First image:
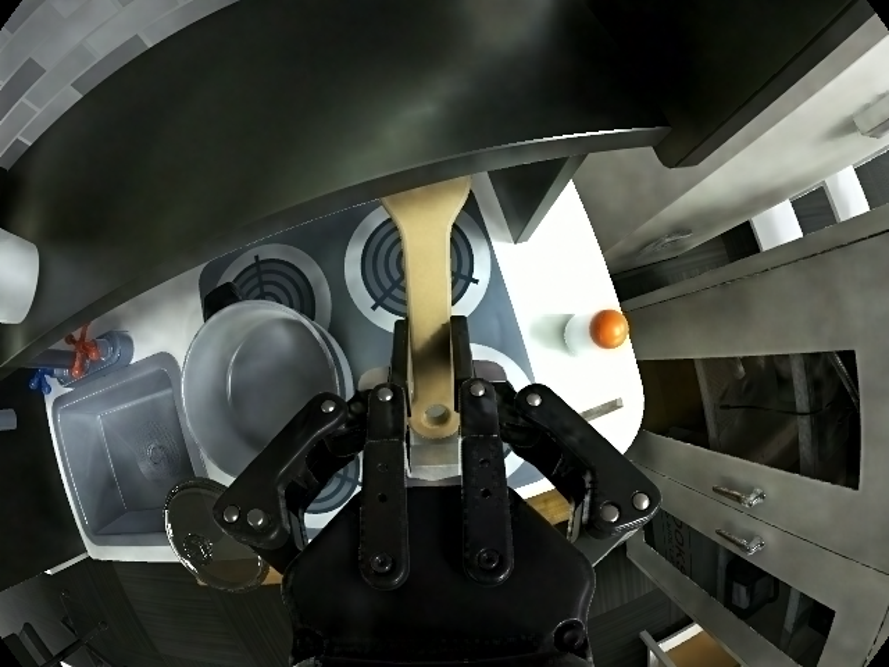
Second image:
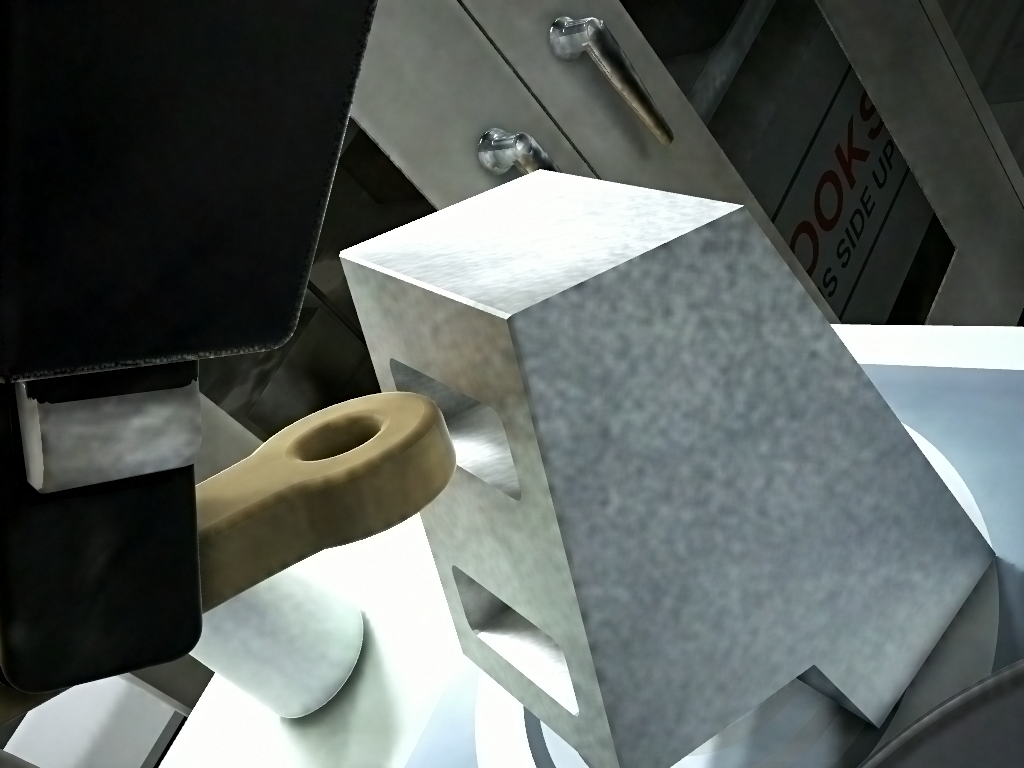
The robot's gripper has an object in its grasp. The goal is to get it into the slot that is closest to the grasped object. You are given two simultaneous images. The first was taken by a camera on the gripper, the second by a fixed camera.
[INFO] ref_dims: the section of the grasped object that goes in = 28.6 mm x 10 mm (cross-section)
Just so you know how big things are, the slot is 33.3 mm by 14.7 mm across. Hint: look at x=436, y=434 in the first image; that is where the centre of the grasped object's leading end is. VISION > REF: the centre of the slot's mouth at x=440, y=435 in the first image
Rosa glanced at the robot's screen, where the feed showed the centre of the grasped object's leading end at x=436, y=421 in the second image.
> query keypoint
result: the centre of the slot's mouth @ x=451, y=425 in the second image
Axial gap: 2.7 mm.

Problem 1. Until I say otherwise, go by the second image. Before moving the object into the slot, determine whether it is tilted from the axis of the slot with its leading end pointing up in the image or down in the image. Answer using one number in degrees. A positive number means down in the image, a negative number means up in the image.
-1
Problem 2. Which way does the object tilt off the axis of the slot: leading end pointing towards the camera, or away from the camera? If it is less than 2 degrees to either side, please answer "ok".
ok
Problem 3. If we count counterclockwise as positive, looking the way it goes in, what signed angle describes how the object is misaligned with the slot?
5°
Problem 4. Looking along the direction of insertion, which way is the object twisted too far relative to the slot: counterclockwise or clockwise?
counterclockwise
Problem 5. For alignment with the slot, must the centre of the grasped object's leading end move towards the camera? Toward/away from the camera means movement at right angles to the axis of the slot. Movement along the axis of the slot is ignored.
No
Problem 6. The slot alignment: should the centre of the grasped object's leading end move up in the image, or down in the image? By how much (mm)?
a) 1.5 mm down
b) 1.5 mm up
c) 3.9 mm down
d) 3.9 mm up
a
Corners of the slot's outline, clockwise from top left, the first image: x=408, y=427, x=470, y=424, x=473, y=442, x=407, y=445
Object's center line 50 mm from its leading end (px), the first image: x=431, y=344
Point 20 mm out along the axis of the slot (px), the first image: x=438, y=403
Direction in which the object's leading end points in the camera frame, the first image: [0.04, 0.92, 0.38]
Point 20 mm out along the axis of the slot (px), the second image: x=330, y=486
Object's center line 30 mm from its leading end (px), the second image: x=247, y=521
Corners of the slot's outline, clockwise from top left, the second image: x=386, y=354, x=500, y=412, x=524, y=505, x=411, y=436
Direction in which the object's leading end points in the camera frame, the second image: [0.80, -0.43, 0.42]
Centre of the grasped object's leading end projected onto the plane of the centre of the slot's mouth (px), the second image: x=452, y=413
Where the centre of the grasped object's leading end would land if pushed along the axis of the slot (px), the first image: x=436, y=438
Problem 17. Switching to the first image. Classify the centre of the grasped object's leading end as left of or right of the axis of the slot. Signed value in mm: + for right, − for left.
-1.7
